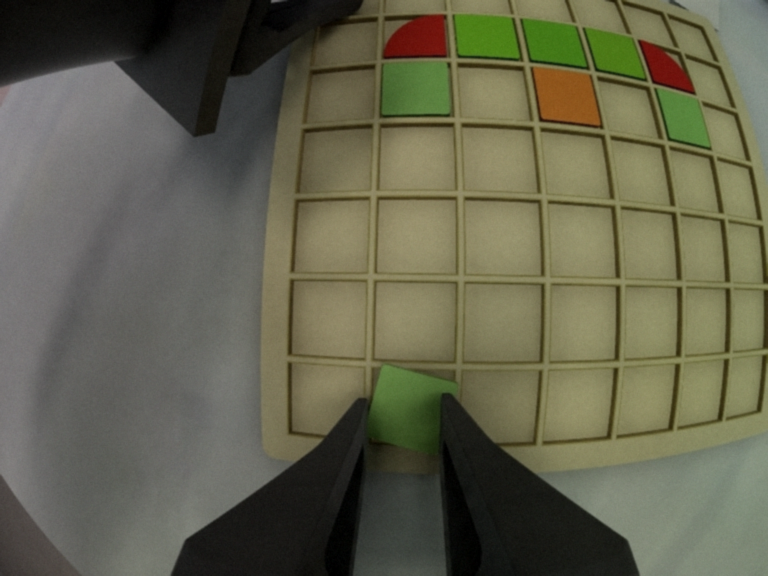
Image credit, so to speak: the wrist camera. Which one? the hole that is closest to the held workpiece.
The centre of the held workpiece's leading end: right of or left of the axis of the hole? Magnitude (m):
left, 0.0003 m
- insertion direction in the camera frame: [0.12, 0.07, 0.99]
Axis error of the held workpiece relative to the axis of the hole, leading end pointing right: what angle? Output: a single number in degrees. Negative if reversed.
0
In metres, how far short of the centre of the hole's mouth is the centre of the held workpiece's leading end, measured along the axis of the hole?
Can't tell exactly from nearly end-on: about 0.0000 to 0.0090 m. A look from the side would help.
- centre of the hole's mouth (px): [411, 408]
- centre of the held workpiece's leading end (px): [410, 408]
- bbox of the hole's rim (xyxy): [370, 368, 454, 446]
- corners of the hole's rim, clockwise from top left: [372, 368], [454, 370], [450, 446], [370, 442]
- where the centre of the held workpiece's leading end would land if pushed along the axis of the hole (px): [410, 407]
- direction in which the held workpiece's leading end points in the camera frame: [0.11, 0.09, 0.99]
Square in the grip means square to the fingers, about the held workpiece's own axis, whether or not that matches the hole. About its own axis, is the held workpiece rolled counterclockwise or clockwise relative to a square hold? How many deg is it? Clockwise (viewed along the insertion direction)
clockwise, 14°
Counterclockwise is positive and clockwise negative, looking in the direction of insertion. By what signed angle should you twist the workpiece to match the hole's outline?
+13°
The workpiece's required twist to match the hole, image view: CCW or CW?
CCW
